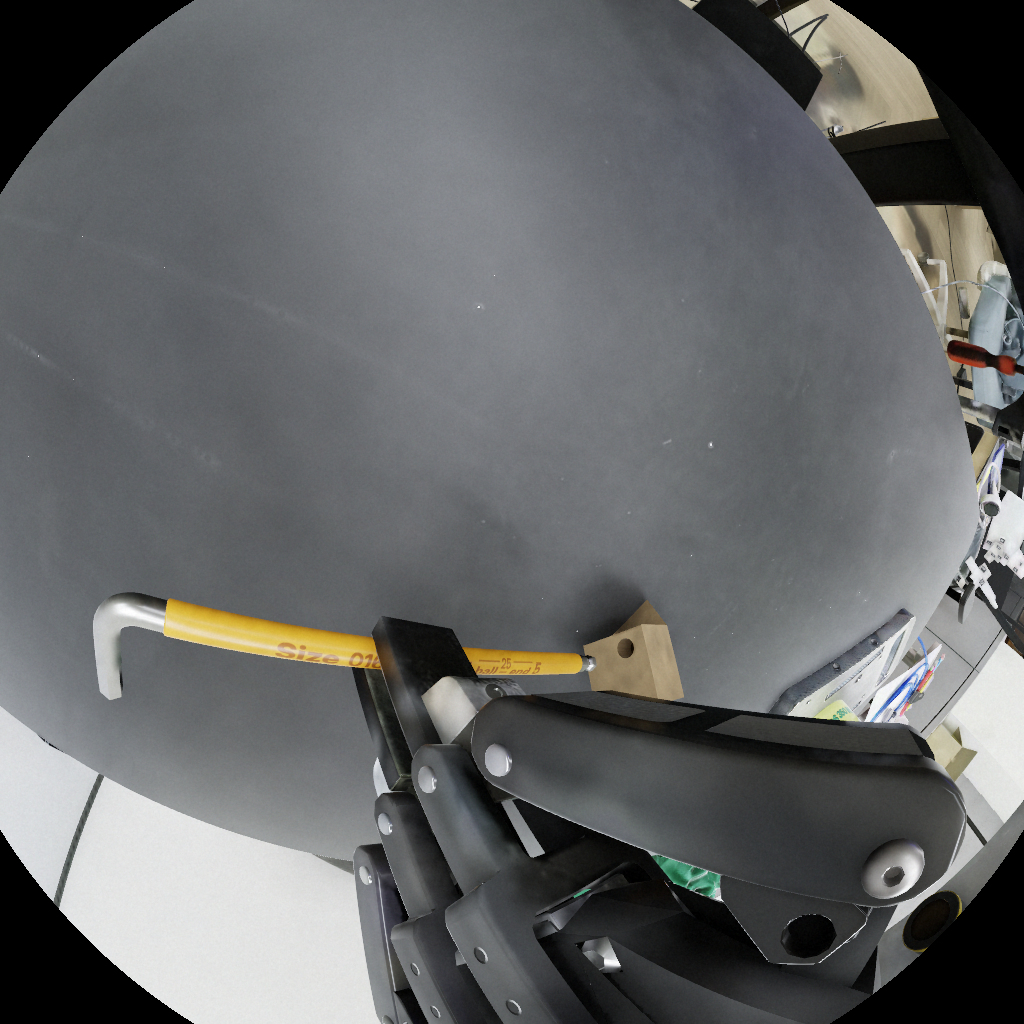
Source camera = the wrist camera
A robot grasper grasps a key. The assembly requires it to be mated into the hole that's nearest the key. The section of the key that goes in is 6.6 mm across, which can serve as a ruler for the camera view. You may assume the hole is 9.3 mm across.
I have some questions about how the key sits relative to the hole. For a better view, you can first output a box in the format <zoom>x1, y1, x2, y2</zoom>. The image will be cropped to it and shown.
<zoom>530, 570, 670, 710</zoom>
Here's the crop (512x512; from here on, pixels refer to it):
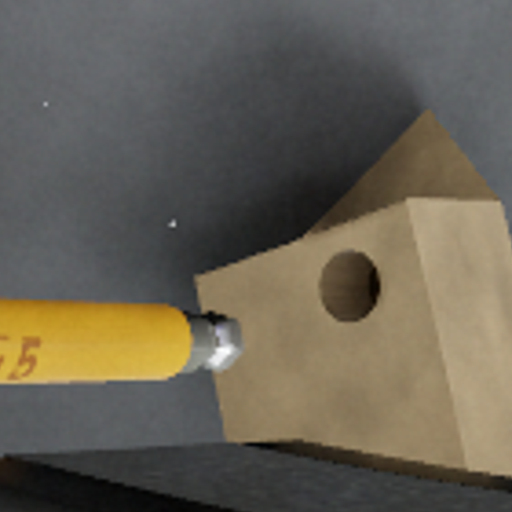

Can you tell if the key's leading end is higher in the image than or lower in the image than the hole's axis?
lower

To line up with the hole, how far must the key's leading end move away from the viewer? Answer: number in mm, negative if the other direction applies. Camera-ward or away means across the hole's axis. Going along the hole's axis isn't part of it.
+4.7

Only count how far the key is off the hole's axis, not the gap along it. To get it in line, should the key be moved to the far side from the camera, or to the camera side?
To the far side from the camera, 4.7 mm.

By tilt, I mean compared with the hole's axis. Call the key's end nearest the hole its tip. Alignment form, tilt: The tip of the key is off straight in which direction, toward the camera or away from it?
The tip is off straight by 5° away from the camera.
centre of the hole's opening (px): x=349, y=286
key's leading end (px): x=225, y=340
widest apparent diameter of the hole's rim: 73 px
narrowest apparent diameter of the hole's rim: 61 px
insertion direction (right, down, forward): [0.76, 0.23, 0.61]
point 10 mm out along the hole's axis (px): x=303, y=288
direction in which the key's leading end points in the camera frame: [0.70, 0.27, 0.66]
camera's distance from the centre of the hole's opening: 19.5 cm
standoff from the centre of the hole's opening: 31.1 mm
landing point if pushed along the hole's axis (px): x=382, y=329
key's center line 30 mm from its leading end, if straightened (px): x=24, y=350
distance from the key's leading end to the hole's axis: 7.4 mm
